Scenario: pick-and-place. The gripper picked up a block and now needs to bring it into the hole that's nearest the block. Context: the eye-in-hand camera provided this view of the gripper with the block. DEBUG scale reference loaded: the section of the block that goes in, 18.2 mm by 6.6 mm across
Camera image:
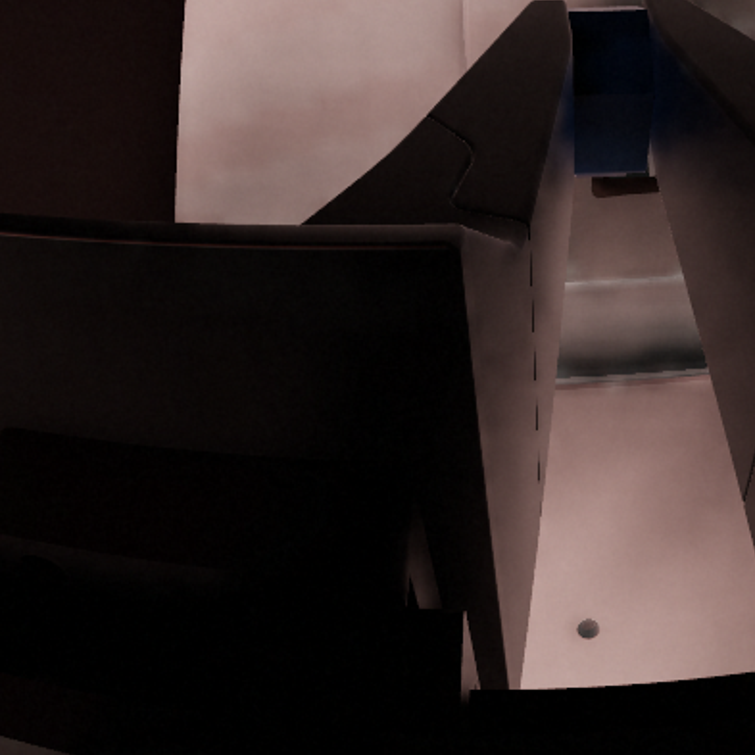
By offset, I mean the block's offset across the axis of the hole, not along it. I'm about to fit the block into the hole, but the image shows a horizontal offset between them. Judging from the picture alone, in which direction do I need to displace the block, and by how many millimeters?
Right, 5 mm.

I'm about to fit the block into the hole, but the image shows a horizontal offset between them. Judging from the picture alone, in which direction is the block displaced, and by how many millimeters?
Left, 5 mm.

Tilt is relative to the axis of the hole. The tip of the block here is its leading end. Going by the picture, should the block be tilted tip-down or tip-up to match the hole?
tip-up

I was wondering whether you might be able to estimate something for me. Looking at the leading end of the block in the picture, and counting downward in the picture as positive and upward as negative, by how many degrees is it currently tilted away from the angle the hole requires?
+4°

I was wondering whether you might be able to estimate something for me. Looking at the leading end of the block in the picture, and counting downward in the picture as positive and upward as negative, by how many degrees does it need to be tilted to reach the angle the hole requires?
-4°

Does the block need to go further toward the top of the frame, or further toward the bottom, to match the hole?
Further toward the top
